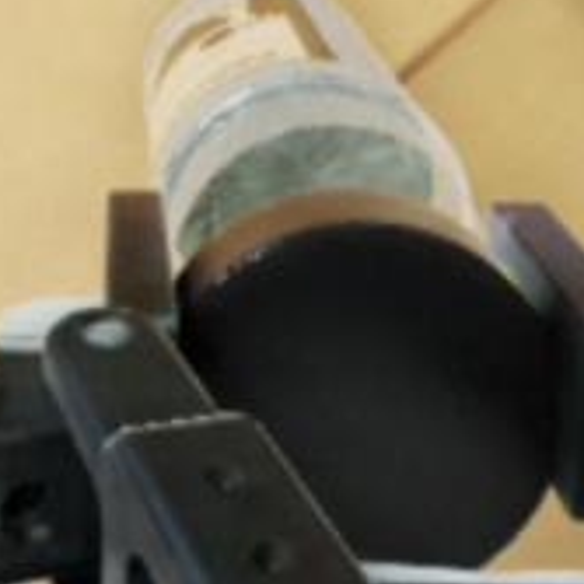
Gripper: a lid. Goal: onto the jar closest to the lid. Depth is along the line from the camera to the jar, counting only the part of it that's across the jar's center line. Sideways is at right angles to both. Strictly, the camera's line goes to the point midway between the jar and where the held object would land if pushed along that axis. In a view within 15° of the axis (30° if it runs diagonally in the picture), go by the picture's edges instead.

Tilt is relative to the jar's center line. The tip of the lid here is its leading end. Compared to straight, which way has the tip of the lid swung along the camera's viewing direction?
Away from the camera
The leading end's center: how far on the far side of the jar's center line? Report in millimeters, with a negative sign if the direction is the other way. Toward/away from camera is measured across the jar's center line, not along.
+5.4
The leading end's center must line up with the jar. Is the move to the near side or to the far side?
Near side
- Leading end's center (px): (340, 369)
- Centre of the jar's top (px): (313, 232)
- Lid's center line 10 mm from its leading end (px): (355, 411)
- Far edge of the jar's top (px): (362, 372)
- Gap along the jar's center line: 26.3 mm
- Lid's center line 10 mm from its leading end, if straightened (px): (355, 414)
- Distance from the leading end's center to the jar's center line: 6.0 mm
